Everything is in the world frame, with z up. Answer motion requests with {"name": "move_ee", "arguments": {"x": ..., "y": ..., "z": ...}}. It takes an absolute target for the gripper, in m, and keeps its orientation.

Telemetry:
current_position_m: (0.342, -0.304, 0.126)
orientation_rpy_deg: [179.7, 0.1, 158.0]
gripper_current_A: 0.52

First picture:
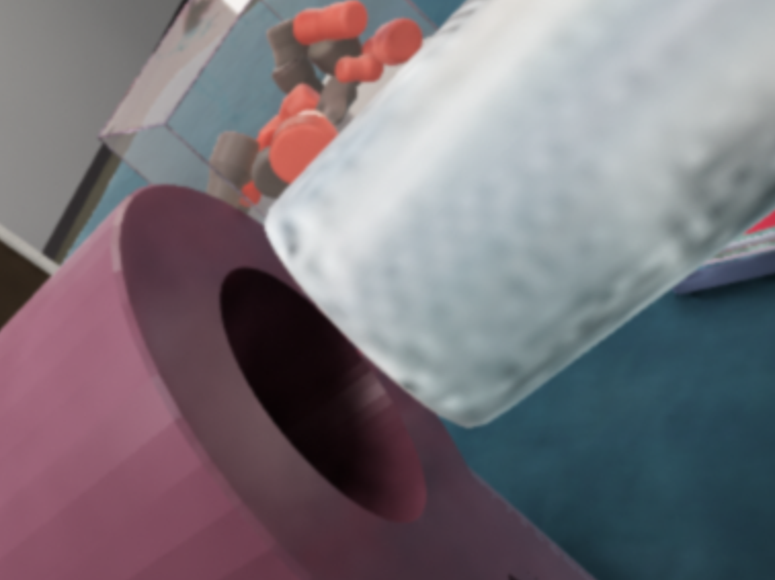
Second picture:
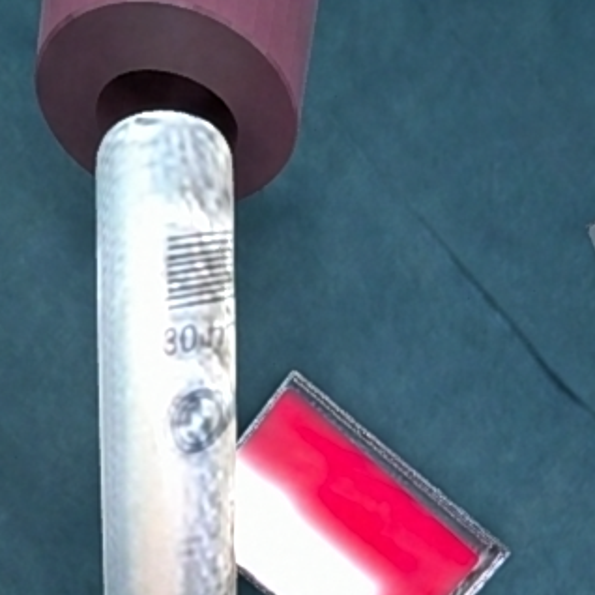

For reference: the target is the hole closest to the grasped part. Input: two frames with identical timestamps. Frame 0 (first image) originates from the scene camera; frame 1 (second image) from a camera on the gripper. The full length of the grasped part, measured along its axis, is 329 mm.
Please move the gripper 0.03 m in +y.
{"name": "move_ee", "arguments": {"x": 0.342, "y": -0.274, "z": 0.126}}

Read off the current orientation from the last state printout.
[179.7, 0.1, 158.0]
